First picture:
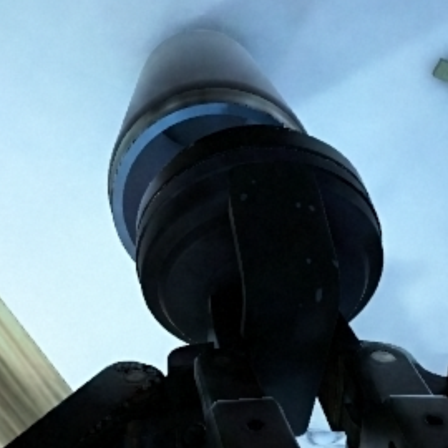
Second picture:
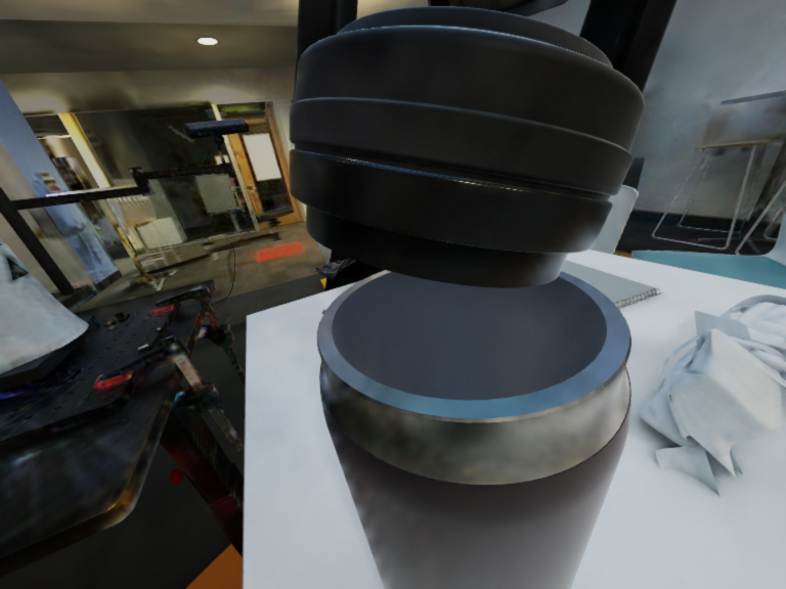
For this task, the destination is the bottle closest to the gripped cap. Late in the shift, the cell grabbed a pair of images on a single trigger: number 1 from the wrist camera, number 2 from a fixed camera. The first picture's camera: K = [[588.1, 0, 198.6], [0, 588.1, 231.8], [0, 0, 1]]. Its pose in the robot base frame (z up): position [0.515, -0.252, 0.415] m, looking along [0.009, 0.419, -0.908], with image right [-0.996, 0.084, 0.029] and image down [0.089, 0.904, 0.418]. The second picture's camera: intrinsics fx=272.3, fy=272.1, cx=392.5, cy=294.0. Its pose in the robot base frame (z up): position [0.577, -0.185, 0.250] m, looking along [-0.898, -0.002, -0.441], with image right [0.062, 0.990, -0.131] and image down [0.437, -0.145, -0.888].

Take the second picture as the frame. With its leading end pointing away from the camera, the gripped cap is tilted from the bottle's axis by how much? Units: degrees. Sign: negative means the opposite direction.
-3
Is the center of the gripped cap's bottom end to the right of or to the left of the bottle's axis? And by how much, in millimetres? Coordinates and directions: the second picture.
left, 5.8 mm
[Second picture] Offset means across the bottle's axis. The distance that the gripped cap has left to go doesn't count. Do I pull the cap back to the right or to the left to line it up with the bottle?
right
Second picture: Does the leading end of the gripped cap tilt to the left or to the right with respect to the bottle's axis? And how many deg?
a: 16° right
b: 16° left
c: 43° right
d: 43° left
b
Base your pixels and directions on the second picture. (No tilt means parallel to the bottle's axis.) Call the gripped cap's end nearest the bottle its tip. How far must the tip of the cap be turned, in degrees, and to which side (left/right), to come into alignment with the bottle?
16 degrees, right
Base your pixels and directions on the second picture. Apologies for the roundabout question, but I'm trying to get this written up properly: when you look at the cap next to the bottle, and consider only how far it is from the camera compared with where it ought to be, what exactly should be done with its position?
Move it closer to the camera
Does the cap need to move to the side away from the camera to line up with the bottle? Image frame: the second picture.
No
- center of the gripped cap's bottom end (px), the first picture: (249, 212)
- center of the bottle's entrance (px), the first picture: (216, 206)
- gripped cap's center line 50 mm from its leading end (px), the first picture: (270, 324)
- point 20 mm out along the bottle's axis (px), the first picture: (219, 229)
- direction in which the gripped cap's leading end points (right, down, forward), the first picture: [-0.05, -0.65, 0.76]
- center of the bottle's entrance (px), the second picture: (453, 302)
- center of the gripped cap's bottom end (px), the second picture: (429, 237)
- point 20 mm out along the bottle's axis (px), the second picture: (451, 233)
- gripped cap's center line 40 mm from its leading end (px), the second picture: (465, 67)
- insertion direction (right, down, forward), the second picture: [0.13, 0.89, 0.44]
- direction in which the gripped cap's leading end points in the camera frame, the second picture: [-0.15, 0.89, 0.43]
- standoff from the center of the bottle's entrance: 17.0 mm
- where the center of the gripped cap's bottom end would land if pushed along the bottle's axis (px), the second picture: (433, 288)
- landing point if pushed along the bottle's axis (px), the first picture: (244, 195)
